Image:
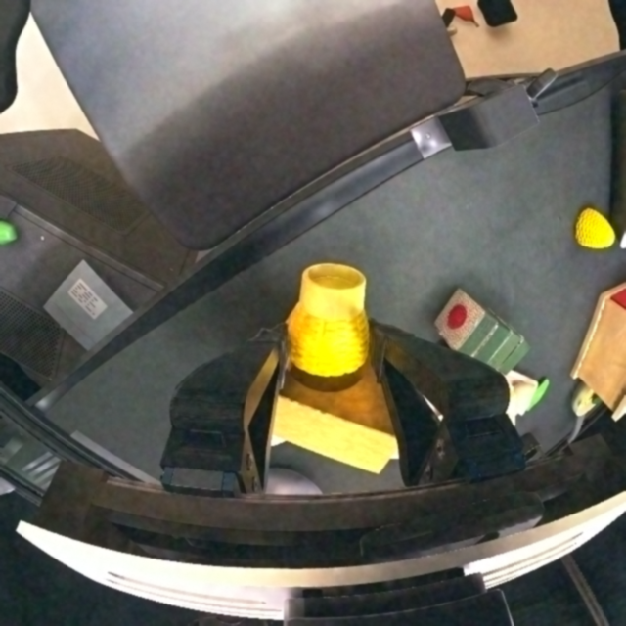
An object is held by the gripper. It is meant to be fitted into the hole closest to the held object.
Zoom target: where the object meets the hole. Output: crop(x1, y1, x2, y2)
crop(230, 250, 420, 440)
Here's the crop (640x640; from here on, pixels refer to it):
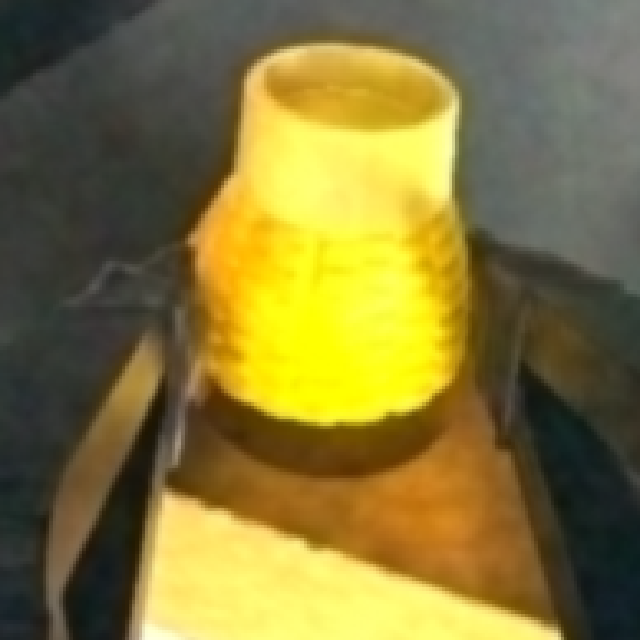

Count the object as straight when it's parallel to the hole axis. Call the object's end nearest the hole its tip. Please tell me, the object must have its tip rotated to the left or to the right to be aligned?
To the left.

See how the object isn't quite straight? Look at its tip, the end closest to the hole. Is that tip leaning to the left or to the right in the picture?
Right

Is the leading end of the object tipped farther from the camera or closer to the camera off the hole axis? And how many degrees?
11° closer

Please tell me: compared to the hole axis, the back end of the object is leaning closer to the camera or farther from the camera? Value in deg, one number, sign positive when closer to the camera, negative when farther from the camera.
-11
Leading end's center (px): (325, 339)
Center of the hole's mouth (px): (325, 362)
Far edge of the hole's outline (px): (340, 264)
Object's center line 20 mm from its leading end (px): (338, 217)
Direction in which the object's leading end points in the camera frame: [-0.06, 0.85, 0.52]
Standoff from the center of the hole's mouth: 5 mm
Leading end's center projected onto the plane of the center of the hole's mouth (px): (321, 362)
